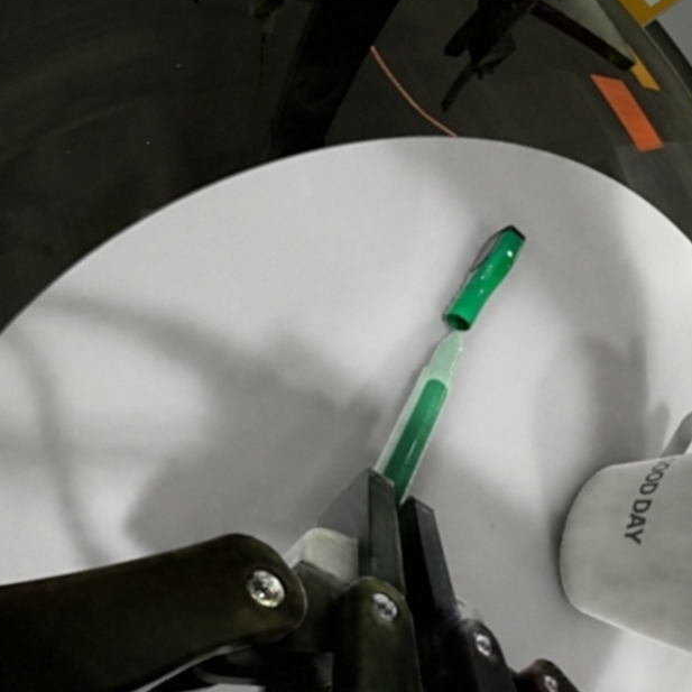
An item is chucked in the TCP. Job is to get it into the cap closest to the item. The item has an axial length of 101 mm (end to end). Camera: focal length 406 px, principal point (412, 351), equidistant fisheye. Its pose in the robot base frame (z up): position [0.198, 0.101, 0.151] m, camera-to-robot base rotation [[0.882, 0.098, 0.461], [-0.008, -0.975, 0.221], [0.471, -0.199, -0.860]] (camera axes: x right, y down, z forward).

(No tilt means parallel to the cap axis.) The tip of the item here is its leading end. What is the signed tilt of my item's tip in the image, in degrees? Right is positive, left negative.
-5°
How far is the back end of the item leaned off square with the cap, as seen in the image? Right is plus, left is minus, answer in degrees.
5°
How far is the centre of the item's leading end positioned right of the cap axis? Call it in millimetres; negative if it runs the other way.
1
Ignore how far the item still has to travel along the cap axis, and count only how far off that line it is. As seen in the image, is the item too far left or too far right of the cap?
Too far right
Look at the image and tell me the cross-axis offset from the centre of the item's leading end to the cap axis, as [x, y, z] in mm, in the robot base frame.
[-0.4, 0.4, -2.5]
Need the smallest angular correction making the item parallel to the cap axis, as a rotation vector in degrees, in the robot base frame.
[12, -8, 1]
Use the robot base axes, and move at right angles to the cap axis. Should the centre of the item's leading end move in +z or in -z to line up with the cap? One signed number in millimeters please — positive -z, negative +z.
2
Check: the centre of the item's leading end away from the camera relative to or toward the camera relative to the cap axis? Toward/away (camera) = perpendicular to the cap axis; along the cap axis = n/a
toward
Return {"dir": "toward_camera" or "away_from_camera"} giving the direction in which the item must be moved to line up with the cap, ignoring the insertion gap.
{"dir": "away_from_camera"}
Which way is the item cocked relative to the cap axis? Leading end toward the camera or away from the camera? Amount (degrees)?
14 degrees away
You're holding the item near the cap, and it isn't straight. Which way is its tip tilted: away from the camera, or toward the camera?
away
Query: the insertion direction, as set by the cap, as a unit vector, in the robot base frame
[0.54, 0.84, 0.04]
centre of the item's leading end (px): (461, 323)
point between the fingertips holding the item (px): (376, 511)
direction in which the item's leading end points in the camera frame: [0.37, -0.70, 0.61]
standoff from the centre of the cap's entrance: 1 mm
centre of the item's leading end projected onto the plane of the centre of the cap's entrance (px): (462, 321)
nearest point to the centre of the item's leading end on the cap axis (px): (456, 324)
